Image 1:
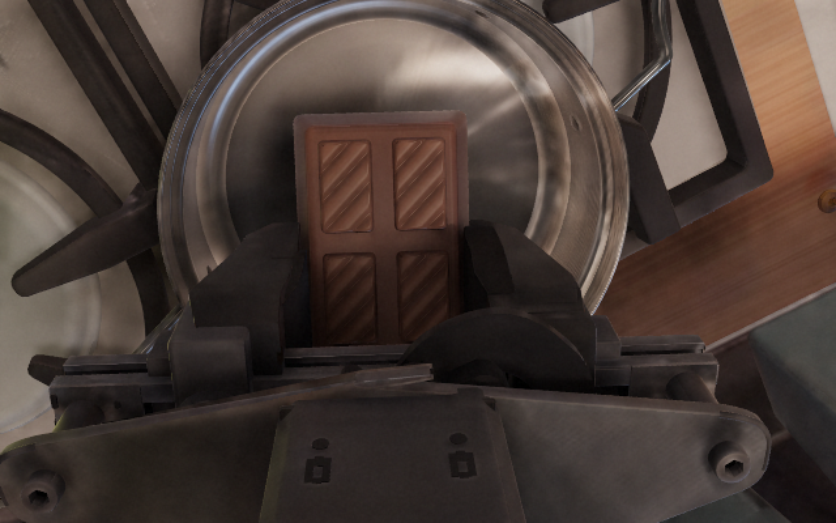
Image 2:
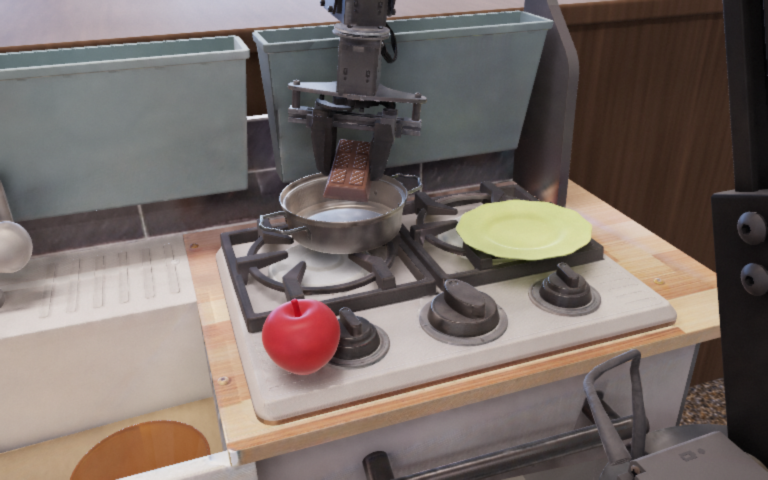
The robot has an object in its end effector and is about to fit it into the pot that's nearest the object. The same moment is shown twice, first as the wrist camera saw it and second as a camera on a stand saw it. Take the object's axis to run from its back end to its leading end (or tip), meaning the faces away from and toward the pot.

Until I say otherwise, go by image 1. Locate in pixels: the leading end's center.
[385, 287]
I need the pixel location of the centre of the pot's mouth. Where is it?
[402, 218]
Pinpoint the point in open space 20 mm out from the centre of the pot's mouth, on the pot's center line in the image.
[415, 249]
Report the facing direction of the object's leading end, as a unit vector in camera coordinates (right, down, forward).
[-0.04, -0.13, 0.99]
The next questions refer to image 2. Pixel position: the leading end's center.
[351, 174]
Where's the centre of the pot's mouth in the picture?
[343, 194]
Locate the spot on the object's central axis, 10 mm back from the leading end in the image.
[351, 163]
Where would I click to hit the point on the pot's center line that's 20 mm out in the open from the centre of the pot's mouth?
[342, 170]
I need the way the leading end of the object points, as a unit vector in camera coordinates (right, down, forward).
[-0.06, 0.75, 0.65]
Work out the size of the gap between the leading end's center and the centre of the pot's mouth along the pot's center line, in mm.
13
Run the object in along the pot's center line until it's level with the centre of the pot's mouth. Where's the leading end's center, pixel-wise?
[351, 189]
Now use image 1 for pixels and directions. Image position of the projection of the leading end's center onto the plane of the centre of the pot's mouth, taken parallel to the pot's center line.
[379, 266]
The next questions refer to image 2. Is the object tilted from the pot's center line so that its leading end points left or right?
left
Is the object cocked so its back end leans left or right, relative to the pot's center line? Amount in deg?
3° right
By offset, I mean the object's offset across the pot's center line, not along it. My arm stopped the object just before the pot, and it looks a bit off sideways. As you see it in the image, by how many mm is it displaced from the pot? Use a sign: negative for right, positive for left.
-7 mm
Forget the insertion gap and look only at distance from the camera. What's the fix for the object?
Move it toward the camera.
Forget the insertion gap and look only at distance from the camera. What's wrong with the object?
Too far from the camera.
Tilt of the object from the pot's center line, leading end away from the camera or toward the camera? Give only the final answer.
away
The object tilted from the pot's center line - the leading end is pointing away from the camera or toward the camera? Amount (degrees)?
13° away
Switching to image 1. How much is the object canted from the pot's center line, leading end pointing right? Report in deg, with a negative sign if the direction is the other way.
2
